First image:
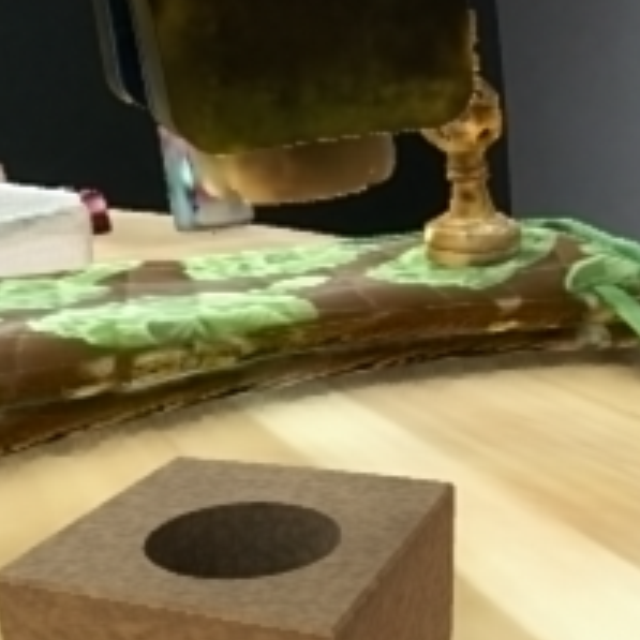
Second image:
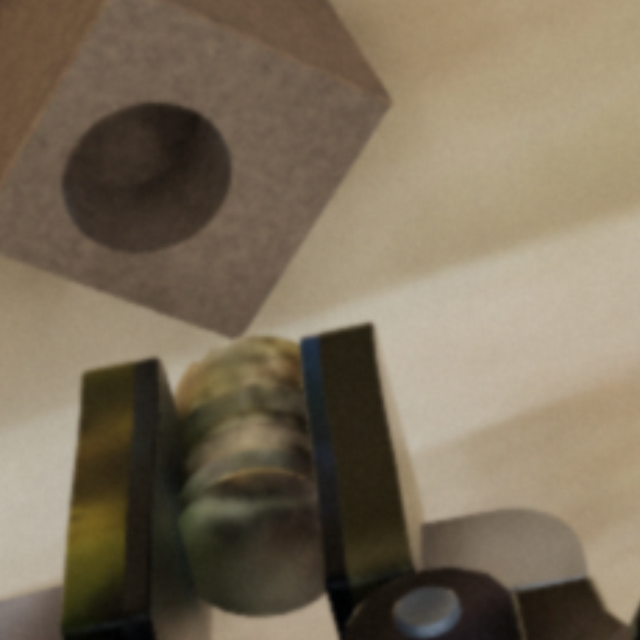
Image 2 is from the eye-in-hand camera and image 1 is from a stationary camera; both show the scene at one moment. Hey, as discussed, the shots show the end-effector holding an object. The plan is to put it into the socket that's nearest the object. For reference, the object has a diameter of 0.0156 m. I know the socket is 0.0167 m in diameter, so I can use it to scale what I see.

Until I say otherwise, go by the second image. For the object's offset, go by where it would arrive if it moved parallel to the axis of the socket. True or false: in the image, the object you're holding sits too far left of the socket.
False

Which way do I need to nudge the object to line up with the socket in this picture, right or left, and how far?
Left, 1.2 mm

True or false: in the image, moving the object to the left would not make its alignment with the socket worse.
True

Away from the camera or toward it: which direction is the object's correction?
Toward the camera.

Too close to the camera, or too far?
Too far.

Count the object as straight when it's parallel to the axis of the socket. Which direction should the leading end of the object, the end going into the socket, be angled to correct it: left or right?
left

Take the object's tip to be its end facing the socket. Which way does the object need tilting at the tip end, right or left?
Left

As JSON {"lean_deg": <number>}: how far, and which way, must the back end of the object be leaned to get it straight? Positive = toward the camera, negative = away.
{"lean_deg": -8}
